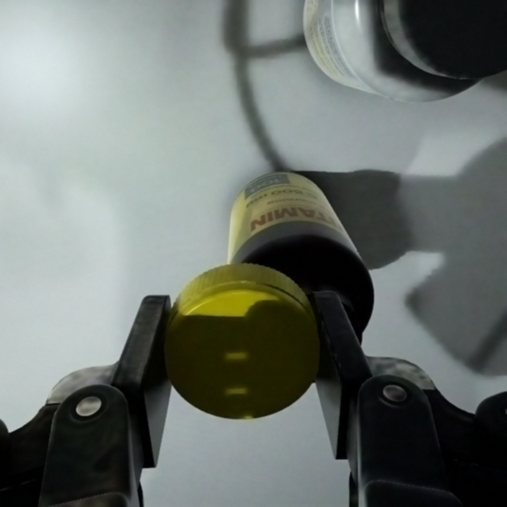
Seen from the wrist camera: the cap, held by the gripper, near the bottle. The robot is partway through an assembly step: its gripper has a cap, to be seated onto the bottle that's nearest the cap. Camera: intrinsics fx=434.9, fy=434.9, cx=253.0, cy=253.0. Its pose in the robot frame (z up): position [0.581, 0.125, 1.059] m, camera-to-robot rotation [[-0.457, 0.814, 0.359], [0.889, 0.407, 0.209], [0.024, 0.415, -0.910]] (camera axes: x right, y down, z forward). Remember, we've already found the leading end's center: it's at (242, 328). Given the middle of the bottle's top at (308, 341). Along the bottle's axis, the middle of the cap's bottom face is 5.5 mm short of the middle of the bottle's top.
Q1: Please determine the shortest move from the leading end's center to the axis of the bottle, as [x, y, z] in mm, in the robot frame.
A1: [-1.3, 21.4, 0.0]
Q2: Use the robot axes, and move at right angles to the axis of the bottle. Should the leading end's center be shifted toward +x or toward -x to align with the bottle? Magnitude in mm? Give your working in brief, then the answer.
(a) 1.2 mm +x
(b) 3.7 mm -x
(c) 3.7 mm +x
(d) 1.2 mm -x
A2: Move to the right ≈ 18.4 mm, along [-0.56, 0.83, 0.00]
Move away from the viewer ≈ 11.0 mm, along [0.83, 0.56, 0.00]
x: 18.4 × -0.56 + 11.0 × 0.83 = -1.2 mm
Final answer: d
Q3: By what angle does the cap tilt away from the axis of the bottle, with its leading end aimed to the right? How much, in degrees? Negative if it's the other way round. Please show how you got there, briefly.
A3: Leading end at (242, 328)
10 mm back along its center line: (242, 350)
If it were straight, that would be at (242, 350)
The difference has a component of 0.5 px to the right
At about 3.91 px/mm, that's 0.5 / 3.91 = 0.1 mm
Its tail end leans asin(0.1 / 10) = 1° that way, so its leading end points to the left
Final answer: -1
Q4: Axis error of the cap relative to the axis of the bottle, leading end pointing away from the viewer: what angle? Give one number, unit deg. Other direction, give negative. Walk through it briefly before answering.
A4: Leading end at (242, 328)
10 mm back along its center line: (242, 350)
If it were straight, that would be at (242, 350)
The difference has a component of 0.5 px toward the viewer
At about 3.22 px/mm, that's 0.5 / 3.22 = 0.2 mm
Its tail end leans asin(0.2 / 10) = 1° that way, so its leading end points away from the viewer
Final answer: 1
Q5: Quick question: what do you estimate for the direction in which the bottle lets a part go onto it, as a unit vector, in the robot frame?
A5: [0.00, 0.00, -1.00]
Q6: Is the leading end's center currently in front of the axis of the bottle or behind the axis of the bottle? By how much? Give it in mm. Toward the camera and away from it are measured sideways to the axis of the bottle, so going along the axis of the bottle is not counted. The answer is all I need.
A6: 11.0 mm in front
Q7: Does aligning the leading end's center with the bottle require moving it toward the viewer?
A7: no
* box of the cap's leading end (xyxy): [169, 262, 314, 385]
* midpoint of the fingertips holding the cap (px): (241, 323)
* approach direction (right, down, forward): [-0.02, -0.41, 0.91]
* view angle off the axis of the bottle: 37°
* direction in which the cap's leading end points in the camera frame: [-0.04, -0.40, 0.92]
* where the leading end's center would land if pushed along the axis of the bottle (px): (242, 317)
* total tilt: 1°
